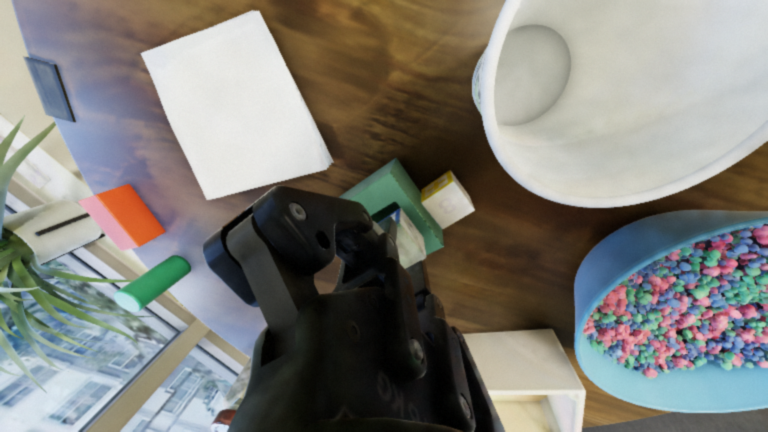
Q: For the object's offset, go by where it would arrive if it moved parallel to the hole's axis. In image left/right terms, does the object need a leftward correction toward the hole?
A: Yes
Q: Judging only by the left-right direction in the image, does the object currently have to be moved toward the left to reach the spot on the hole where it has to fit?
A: Yes
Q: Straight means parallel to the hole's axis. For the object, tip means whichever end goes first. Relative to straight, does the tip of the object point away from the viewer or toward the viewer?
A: away
